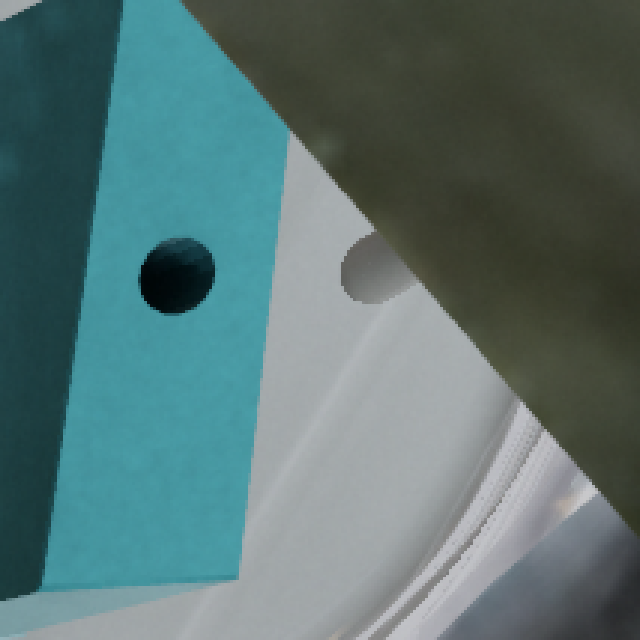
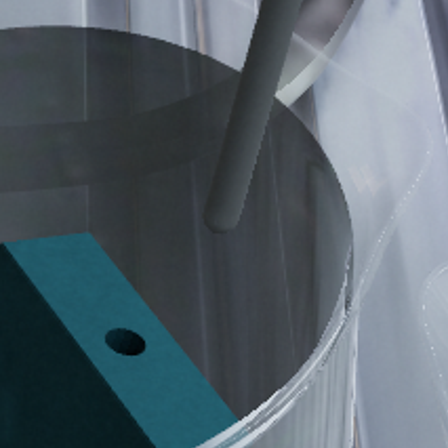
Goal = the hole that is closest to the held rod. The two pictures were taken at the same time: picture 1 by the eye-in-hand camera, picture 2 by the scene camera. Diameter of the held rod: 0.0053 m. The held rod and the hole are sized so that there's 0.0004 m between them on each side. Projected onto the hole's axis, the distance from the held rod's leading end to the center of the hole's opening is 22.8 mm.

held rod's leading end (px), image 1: [362, 276]
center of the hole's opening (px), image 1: [177, 275]
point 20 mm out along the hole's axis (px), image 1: [290, 234]
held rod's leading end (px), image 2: [217, 230]
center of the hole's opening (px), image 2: [125, 341]
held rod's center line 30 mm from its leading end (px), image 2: [267, 50]
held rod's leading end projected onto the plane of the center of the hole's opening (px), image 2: [165, 352]
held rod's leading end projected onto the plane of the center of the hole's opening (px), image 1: [231, 321]
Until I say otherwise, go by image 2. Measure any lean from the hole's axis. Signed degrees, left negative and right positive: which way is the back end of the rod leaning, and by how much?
-6°
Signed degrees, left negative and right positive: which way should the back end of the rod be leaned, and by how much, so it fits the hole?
+6°
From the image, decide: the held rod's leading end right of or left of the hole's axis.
right
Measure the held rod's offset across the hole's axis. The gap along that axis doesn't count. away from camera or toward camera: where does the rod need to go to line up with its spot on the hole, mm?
toward camera, 1 mm
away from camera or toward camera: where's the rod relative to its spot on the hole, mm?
away from camera, 1 mm
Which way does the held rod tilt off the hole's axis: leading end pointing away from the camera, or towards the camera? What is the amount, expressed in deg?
towards, 1°
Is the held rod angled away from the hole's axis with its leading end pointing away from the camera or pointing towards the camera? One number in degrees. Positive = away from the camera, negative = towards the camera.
-1
